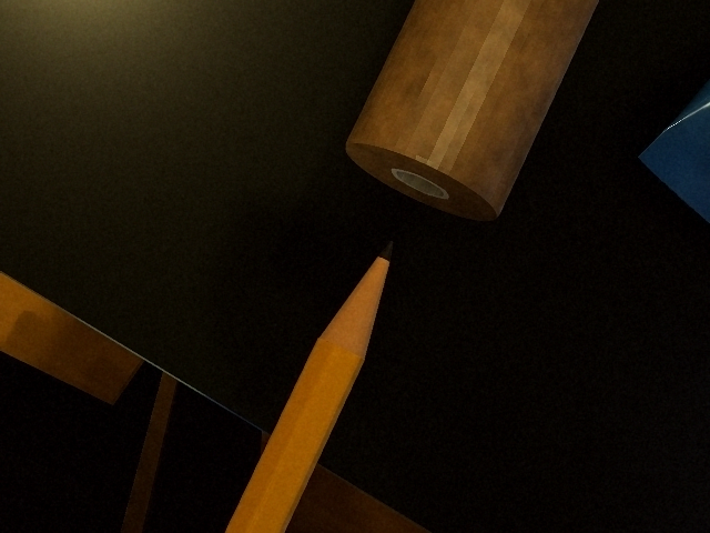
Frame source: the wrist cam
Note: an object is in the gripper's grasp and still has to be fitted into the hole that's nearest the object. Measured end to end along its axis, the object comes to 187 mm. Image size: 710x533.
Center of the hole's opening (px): (419,184)
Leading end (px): (392,241)
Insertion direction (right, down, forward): [0.43, -0.90, 0.07]
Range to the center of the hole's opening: 10.7 cm
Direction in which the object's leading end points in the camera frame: [0.43, -0.89, 0.16]
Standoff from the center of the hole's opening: 10 mm
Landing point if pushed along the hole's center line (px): (422,178)
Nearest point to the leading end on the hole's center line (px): (391,244)
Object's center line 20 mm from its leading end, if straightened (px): (332,368)

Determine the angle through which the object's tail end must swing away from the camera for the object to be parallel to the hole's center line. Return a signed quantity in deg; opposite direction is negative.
5

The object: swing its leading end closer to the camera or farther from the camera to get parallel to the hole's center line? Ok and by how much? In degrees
5° closer

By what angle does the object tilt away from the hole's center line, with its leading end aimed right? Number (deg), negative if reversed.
0

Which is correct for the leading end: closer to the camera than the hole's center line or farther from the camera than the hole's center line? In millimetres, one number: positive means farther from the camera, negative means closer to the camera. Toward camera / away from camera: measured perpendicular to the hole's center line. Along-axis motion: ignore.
-4

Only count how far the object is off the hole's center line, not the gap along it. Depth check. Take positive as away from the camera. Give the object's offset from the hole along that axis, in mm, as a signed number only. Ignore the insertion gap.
-4
